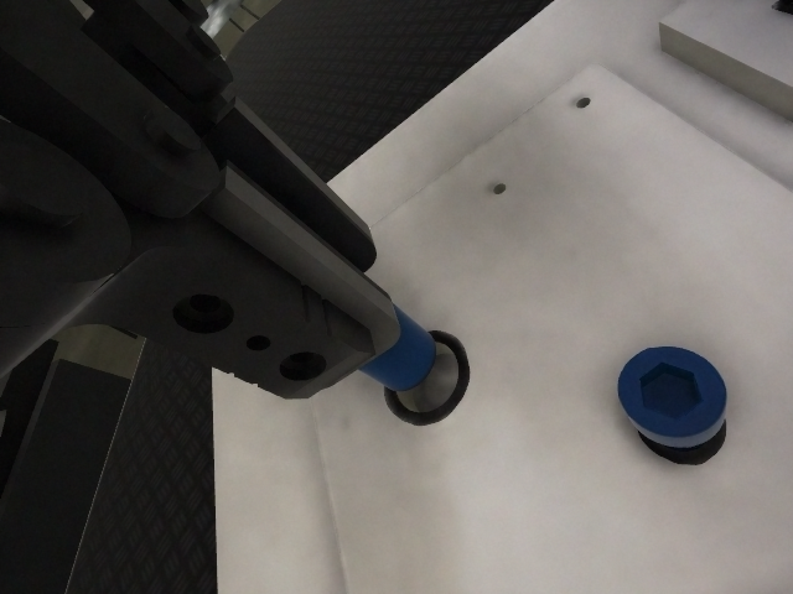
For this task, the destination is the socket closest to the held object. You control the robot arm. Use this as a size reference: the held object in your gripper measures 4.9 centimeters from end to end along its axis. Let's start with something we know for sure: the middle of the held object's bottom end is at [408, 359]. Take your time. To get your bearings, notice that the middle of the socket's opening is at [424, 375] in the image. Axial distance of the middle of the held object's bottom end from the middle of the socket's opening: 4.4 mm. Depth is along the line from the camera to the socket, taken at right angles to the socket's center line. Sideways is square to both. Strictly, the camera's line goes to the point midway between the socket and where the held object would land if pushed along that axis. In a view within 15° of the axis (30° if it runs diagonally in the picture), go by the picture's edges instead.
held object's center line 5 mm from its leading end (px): [395, 350]
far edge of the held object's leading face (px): [387, 347]
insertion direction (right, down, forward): [0.53, 0.43, 0.73]
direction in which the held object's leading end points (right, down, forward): [0.57, 0.49, 0.66]
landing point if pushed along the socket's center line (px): [417, 365]
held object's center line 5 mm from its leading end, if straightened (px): [396, 352]
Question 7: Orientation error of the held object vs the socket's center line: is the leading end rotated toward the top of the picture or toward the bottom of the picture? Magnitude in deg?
2° down
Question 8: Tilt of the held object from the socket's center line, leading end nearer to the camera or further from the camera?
nearer
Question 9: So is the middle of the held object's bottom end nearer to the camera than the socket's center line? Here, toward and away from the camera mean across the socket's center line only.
no
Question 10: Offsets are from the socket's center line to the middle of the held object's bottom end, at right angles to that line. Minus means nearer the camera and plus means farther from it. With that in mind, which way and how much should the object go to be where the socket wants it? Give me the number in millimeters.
-3.1 mm
